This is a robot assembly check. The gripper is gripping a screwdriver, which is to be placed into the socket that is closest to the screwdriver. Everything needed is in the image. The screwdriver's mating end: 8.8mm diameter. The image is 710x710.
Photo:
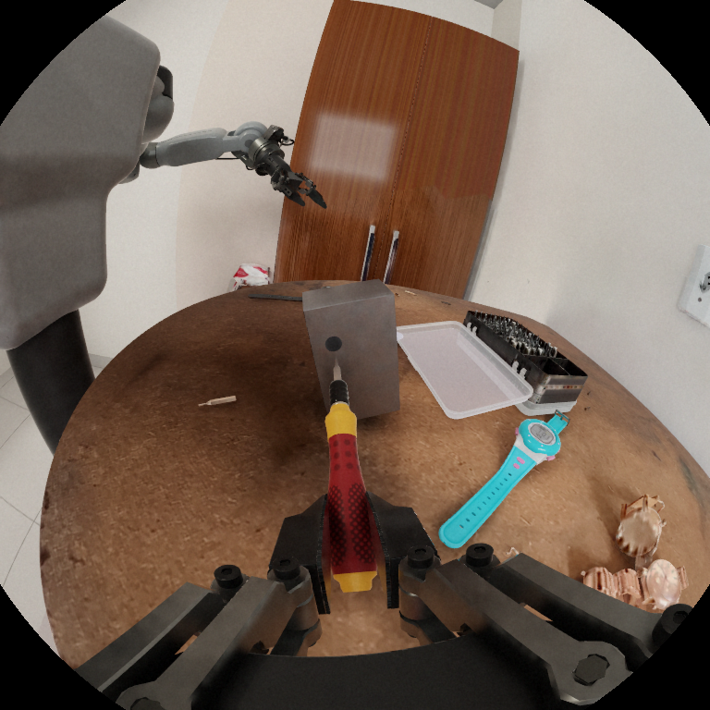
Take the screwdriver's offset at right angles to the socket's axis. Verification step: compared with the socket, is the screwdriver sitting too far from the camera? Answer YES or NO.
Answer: YES
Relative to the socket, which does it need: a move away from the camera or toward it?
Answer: toward
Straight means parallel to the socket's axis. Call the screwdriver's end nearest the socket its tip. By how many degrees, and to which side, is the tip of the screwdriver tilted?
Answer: 7° to the right
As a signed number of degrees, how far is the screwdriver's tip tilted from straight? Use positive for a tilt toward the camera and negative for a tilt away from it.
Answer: +14°
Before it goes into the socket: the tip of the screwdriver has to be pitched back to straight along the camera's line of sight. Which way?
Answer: Away from the lens
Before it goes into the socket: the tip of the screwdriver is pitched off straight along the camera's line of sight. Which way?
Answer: Toward the lens
